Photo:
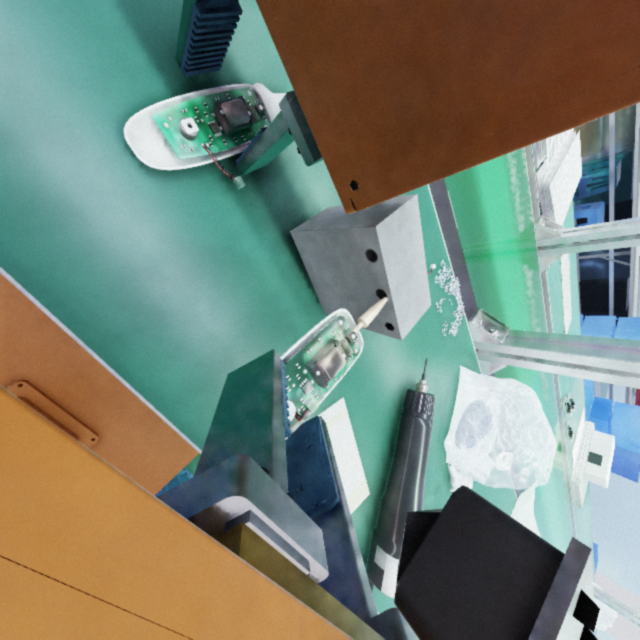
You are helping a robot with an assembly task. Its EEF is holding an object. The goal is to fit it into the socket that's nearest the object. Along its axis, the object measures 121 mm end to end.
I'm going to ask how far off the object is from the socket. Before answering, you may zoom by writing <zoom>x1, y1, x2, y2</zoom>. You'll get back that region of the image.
<zoom>330, 270, 430, 370</zoom>
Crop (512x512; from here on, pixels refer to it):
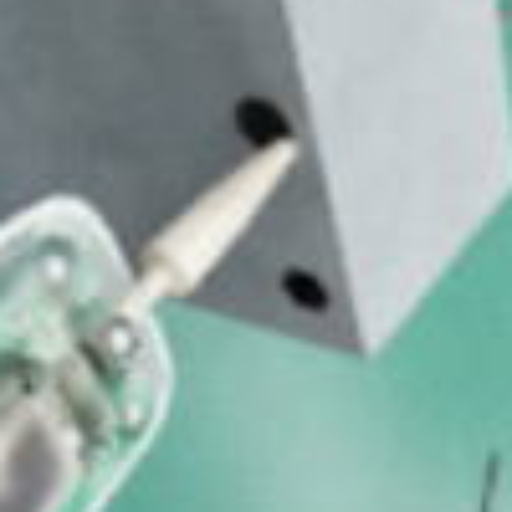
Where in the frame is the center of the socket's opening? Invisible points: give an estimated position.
[263, 125]
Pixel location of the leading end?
[285, 147]
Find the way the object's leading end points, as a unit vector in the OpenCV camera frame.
[0.66, -0.61, 0.44]
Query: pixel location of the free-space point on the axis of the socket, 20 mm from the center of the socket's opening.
[165, 224]
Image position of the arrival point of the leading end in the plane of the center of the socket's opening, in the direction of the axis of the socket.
[291, 140]
